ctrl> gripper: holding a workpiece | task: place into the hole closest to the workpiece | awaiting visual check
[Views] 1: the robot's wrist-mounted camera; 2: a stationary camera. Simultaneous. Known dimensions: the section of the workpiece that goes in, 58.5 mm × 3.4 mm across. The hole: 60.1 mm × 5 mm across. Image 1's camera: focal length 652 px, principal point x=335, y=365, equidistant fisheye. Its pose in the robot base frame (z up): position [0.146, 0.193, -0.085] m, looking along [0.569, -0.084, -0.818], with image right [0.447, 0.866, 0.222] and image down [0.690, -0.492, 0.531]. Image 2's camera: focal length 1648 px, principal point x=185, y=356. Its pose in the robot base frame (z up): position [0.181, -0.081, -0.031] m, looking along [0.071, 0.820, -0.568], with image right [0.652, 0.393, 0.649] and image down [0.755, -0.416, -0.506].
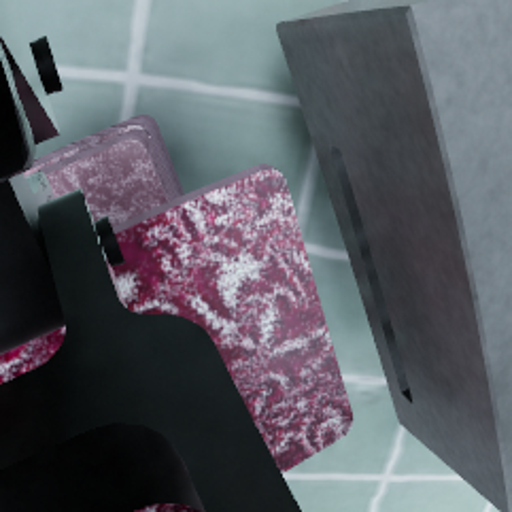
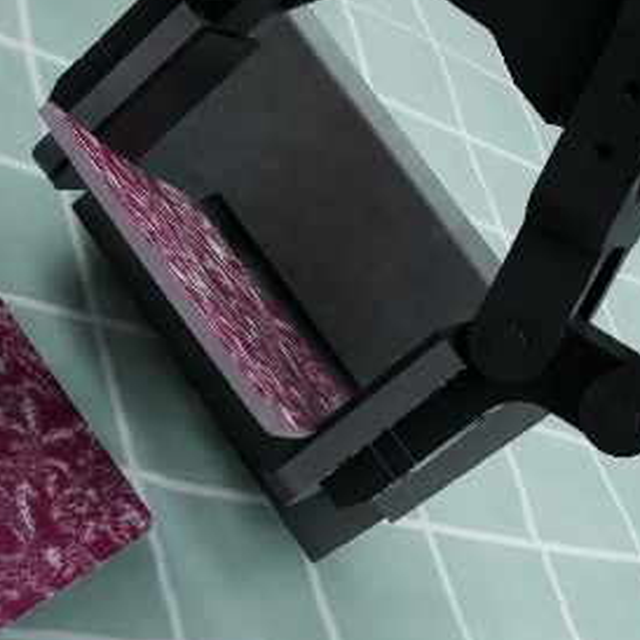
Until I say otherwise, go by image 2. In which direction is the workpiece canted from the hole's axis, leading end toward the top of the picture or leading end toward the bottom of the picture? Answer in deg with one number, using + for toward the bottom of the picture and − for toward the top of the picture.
+8
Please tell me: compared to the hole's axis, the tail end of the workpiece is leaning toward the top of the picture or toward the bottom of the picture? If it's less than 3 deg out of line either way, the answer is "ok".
up
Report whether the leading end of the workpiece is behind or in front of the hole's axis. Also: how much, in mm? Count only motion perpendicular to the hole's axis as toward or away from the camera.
0.3 mm behind
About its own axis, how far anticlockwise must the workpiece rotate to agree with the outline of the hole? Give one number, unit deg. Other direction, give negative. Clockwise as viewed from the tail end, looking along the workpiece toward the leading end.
-3
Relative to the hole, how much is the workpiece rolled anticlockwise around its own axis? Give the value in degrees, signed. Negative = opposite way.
+3
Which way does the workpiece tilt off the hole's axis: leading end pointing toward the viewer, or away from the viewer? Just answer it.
away
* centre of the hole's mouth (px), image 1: x=374, y=285
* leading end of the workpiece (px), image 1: x=320, y=303
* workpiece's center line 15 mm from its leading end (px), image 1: x=255, y=338
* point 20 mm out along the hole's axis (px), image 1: x=288, y=331
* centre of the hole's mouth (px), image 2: x=295, y=317
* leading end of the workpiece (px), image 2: x=273, y=312
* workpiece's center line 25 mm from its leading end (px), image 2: x=245, y=300
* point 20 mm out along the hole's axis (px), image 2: x=267, y=327
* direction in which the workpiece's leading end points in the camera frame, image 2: [0.24, 0.05, 0.97]
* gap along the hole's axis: 12.2 mm
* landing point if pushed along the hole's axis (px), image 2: x=290, y=306
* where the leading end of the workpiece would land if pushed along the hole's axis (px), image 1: x=373, y=276
